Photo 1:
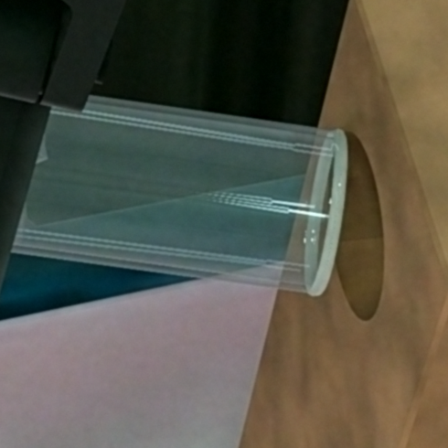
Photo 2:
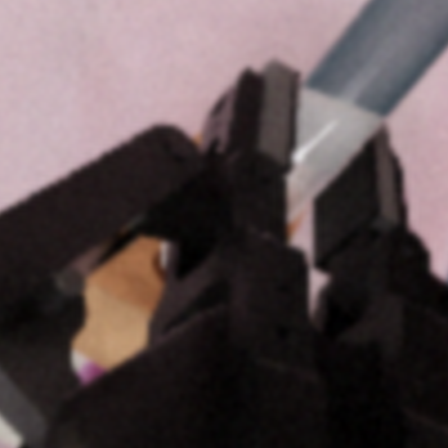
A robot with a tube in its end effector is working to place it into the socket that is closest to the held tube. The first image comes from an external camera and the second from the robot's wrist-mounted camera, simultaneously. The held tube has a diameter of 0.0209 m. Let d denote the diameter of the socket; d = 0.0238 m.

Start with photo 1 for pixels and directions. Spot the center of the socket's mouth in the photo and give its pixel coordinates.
[355, 225]
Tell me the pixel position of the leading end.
[331, 212]
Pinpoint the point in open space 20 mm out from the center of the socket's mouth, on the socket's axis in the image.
[199, 241]
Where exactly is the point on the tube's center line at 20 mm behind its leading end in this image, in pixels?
[171, 190]
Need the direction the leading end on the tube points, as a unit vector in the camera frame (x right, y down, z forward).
[0.98, 0.14, 0.12]
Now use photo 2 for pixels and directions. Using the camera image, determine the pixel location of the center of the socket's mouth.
[195, 271]
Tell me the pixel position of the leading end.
[194, 267]
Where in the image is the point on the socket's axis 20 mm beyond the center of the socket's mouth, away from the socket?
[219, 214]
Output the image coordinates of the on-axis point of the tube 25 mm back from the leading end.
[247, 209]
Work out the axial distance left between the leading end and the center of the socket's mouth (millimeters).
3.7
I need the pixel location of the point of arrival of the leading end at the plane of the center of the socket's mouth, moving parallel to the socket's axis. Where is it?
[189, 277]
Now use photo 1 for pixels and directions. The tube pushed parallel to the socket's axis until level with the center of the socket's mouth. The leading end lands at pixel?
[360, 209]
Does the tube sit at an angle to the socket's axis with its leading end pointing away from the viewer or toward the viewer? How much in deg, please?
8° toward
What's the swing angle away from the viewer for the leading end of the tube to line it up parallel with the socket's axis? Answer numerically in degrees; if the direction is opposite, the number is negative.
8
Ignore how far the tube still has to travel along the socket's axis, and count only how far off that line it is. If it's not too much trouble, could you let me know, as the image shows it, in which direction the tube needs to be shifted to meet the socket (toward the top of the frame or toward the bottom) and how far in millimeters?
Toward the bottom of the frame, 1.9 mm
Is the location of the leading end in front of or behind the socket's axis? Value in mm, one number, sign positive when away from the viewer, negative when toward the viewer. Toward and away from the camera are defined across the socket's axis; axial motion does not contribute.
-3.0
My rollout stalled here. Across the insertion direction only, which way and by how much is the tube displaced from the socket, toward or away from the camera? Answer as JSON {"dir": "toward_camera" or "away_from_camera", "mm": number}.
{"dir": "toward_camera", "mm": 3.0}
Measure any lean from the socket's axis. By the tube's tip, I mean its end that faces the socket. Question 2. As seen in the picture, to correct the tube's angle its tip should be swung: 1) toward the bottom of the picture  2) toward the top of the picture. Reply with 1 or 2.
2
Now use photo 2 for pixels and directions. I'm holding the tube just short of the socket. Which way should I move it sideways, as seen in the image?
Right.
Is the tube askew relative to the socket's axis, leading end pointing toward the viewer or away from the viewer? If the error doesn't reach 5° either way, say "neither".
neither
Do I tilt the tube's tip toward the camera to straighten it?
Yes.
